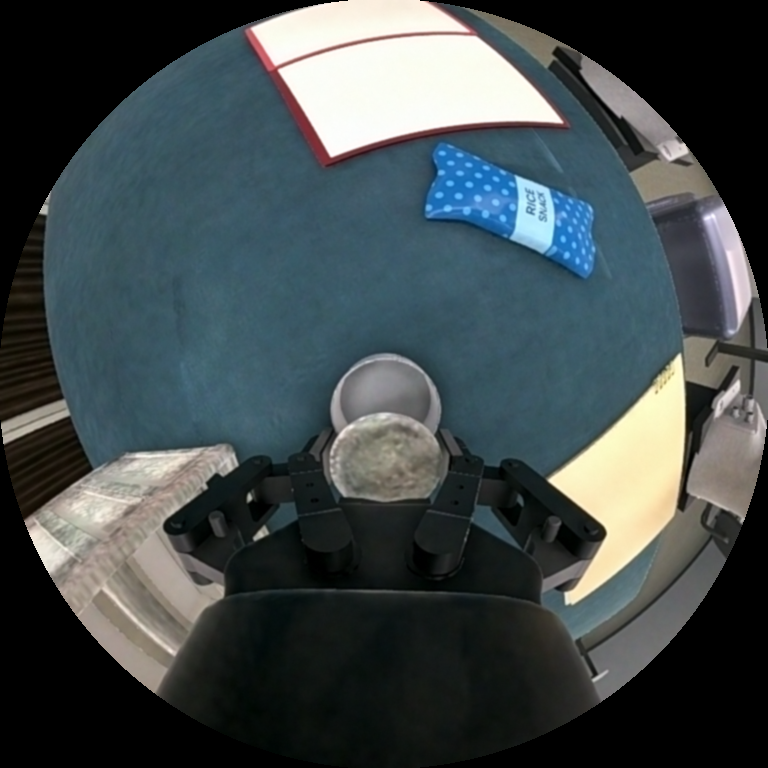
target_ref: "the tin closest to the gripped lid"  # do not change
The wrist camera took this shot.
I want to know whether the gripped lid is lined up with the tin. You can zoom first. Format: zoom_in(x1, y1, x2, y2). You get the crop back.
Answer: zoom_in(240, 280, 570, 610)
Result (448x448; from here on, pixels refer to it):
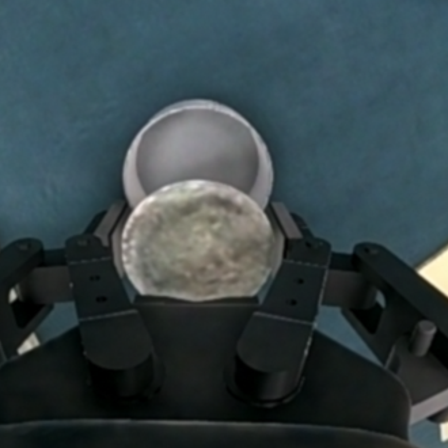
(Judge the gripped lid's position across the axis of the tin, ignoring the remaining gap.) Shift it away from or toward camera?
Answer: Toward
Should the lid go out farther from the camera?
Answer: No
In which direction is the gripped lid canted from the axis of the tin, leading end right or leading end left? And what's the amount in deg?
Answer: 1.0° right
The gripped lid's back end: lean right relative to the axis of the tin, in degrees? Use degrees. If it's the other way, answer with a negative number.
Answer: -1.0
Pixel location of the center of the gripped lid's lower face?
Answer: [197, 252]
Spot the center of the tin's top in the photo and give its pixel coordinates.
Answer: [197, 181]
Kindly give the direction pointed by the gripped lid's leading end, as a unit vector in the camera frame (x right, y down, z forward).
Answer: [0.02, -0.20, 0.98]
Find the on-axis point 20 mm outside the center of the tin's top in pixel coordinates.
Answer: [198, 200]
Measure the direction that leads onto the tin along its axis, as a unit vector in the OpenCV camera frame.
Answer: [0.00, -0.20, 0.98]
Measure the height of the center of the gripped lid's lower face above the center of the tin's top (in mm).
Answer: 8
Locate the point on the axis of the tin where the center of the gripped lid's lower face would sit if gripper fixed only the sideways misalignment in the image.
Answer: [198, 188]
